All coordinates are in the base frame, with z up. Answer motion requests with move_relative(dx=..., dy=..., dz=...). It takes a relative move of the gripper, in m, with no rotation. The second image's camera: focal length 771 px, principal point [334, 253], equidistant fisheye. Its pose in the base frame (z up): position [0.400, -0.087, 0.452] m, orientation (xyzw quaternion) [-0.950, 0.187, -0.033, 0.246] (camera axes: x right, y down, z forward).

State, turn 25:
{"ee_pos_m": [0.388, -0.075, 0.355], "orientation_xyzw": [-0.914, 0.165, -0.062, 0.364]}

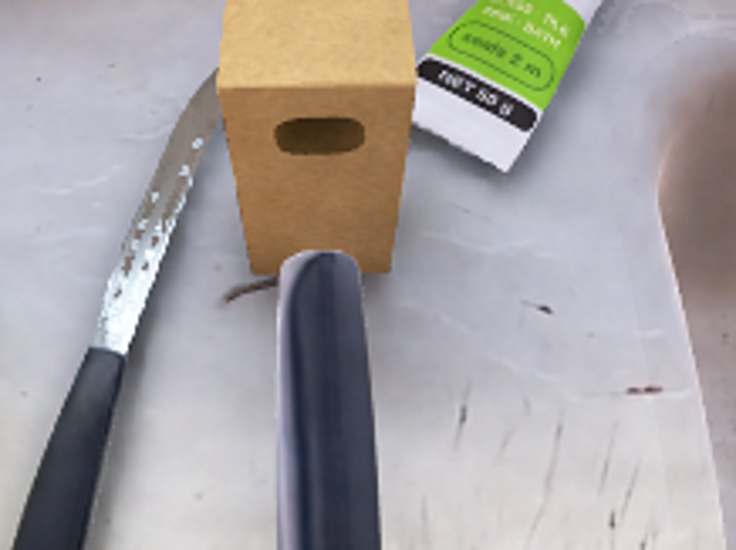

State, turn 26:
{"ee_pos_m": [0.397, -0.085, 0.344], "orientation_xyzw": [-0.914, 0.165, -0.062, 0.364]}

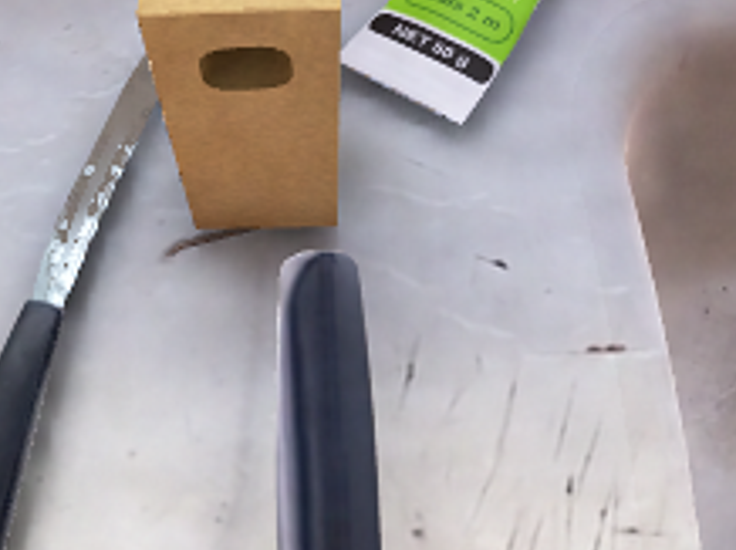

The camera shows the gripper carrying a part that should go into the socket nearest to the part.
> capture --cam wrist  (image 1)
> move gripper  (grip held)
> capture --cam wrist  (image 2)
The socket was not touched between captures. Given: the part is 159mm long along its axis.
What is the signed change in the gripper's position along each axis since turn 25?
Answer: [0.009, -0.010, -0.011]
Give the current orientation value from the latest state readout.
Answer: [-0.914, 0.165, -0.062, 0.364]
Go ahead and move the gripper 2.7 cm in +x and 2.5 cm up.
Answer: move_relative(dx=0.027, dy=0.000, dz=0.025)
